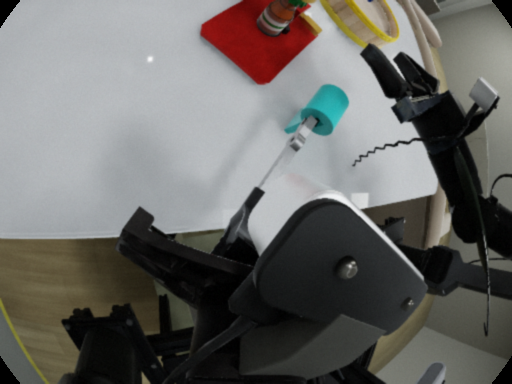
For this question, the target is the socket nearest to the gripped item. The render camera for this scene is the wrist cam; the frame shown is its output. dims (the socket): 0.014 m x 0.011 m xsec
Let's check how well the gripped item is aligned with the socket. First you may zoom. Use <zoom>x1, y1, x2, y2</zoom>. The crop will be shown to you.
<zoom>250, 80, 350, 180</zoom>
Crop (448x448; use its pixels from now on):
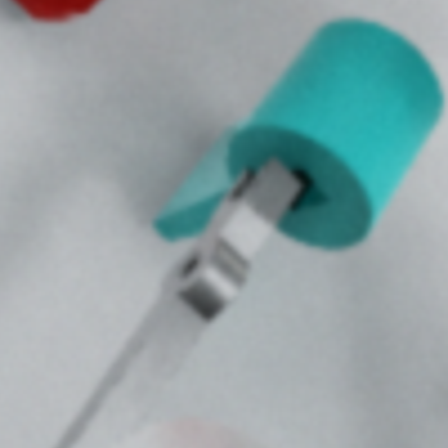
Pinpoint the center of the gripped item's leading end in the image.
(274, 176)
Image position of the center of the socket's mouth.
(297, 190)
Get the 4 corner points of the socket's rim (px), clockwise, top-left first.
(264, 179), (301, 167), (330, 201), (292, 211)
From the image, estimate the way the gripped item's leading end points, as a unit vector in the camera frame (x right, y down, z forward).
[0.57, -0.82, 0.10]
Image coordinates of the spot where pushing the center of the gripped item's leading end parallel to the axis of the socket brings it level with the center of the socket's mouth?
(278, 170)
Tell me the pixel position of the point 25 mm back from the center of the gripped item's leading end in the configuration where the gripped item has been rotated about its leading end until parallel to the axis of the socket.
(222, 247)
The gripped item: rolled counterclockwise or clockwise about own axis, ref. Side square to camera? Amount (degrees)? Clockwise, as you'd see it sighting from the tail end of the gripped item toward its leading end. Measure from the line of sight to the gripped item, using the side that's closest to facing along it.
Unclear from this view: somewhere between 42° clockwise and 8° clockwise. A closer look or another angle would help.
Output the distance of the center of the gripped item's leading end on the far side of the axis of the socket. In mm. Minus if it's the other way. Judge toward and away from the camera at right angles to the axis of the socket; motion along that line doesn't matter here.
-2.1
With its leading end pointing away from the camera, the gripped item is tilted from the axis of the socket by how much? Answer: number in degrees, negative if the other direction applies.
-6
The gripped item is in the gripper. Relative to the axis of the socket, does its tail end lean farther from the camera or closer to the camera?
Farther
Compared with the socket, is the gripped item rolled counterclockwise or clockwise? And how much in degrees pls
Unclear from this view: somewhere between 25° clockwise and 8° counterclockwise. A closer look or another angle would help.
